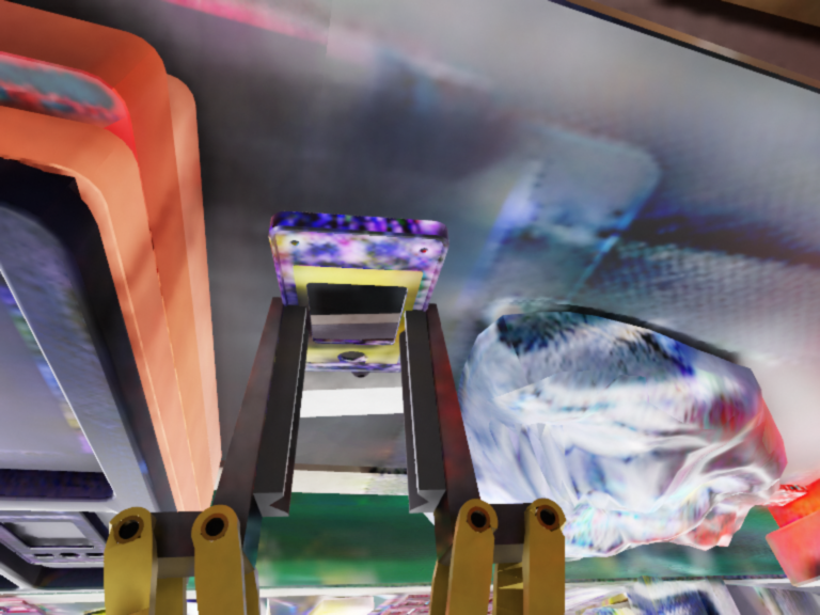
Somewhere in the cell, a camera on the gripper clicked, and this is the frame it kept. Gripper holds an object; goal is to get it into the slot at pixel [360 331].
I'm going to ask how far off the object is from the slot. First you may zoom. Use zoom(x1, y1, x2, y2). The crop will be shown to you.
zoom(180, 90, 540, 450)
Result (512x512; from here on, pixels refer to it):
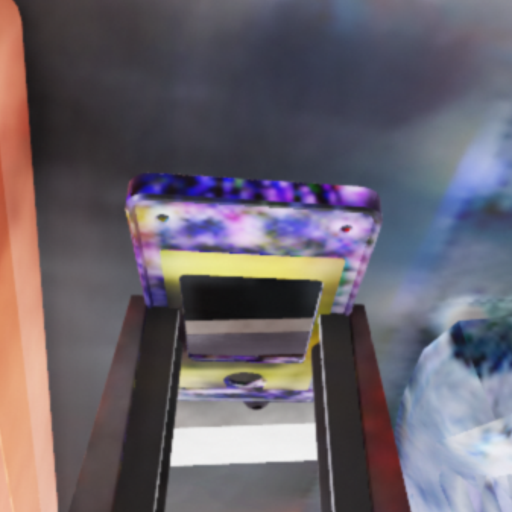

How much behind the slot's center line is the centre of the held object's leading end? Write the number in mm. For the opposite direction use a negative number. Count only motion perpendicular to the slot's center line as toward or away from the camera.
-19.5

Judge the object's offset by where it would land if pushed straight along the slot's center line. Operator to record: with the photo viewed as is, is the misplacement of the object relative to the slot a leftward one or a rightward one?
Leftward

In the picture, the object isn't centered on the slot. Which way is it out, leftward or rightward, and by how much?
Leftward, 5.8 mm

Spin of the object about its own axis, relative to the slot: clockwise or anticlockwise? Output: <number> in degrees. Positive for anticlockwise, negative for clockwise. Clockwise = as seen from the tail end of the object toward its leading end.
-1

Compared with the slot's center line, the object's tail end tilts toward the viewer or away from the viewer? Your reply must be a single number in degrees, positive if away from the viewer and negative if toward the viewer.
-2
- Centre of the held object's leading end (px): (244, 393)
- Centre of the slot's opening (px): (256, 344)
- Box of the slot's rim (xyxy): [178, 331, 332, 357]
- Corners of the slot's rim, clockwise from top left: (180, 335), (330, 331), (332, 353), (178, 357)
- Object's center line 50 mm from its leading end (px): (248, 321)
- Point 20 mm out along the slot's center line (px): (254, 315)
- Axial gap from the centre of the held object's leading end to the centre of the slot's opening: 1.7 mm
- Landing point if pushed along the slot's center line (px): (244, 395)
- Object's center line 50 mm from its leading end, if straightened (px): (235, 318)
